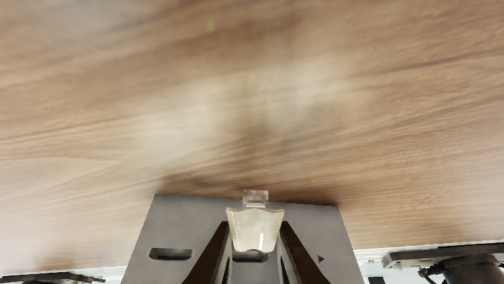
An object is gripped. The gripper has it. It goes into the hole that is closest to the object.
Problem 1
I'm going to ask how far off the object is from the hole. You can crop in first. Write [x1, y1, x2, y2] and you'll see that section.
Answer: [220, 150, 350, 280]
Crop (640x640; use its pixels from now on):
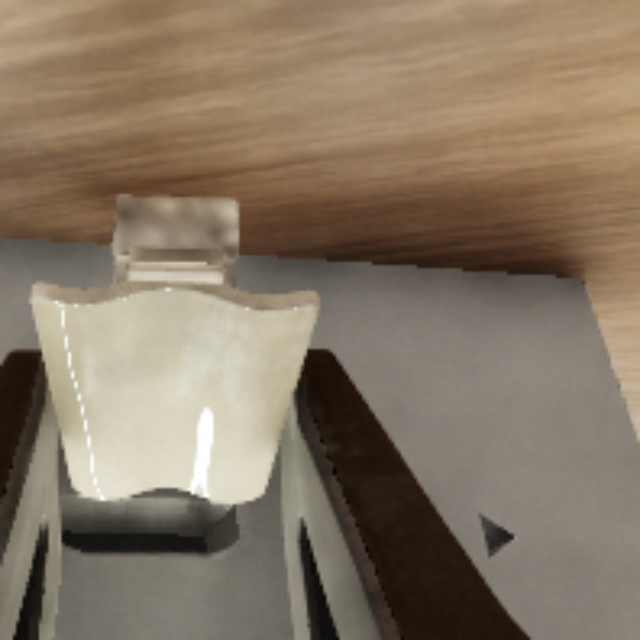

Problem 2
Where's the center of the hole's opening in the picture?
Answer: (145, 525)

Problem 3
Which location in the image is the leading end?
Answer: (168, 488)

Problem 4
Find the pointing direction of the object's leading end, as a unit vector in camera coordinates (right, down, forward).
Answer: [0.00, 0.71, 0.71]

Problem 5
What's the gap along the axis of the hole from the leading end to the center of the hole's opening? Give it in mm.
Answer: Can't tell exactly from nearly end-on: roughly 9 to 25 mm. A side view would help.

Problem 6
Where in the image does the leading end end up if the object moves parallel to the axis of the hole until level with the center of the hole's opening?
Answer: (144, 525)

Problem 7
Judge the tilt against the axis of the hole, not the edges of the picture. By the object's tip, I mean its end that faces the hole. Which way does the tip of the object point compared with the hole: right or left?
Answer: Right

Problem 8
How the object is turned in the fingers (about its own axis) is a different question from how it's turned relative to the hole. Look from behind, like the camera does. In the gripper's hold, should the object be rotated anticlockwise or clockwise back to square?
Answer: It should be rotated anticlockwise by 2.0 degrees.

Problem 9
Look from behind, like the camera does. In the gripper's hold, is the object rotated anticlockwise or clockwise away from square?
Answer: It's rotated clockwise by 2.0 degrees.

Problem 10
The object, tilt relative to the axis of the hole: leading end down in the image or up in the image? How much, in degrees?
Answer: down, 1.1°

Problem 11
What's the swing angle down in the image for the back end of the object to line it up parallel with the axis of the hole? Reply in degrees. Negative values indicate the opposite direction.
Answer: 1.1

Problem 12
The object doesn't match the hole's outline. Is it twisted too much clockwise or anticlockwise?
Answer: clockwise

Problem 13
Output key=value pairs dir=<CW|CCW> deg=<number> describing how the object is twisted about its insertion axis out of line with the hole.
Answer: dir=CW deg=2.3
